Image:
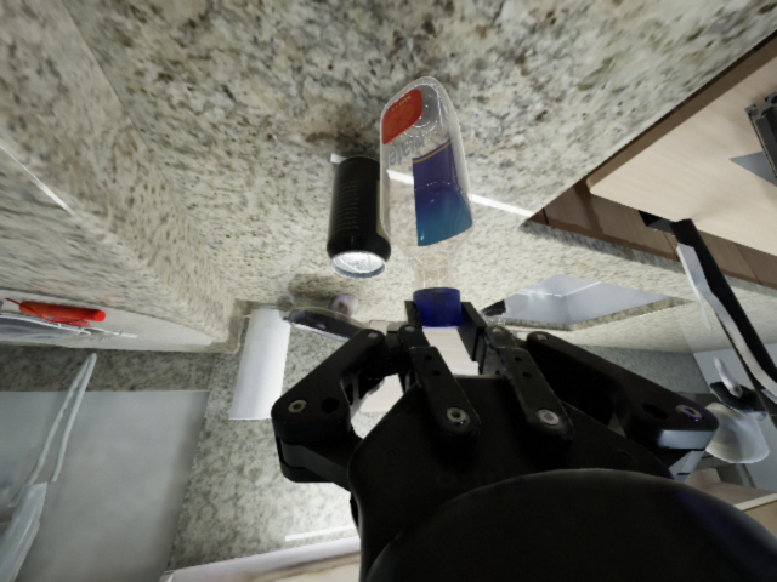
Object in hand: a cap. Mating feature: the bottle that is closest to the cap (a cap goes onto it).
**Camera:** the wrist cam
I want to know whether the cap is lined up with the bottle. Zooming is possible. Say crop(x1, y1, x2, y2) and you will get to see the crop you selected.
crop(380, 220, 510, 350)
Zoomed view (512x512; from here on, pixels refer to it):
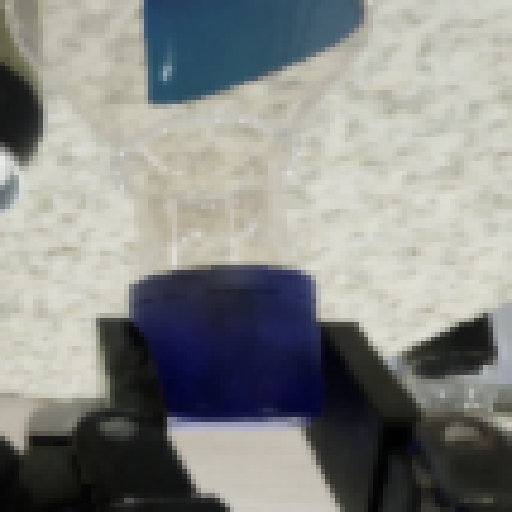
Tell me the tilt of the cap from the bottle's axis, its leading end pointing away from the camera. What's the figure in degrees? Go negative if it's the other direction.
-10
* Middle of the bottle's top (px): [214, 263]
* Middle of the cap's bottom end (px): [220, 285]
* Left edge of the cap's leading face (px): [128, 289]
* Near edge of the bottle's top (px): [211, 232]
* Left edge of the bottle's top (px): [138, 270]
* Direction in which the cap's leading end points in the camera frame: [-0.01, -0.98, 0.22]
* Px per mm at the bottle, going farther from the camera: 2.3
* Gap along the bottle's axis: 4.3 mm
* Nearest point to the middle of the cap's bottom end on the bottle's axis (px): [216, 287]
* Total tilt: 10°
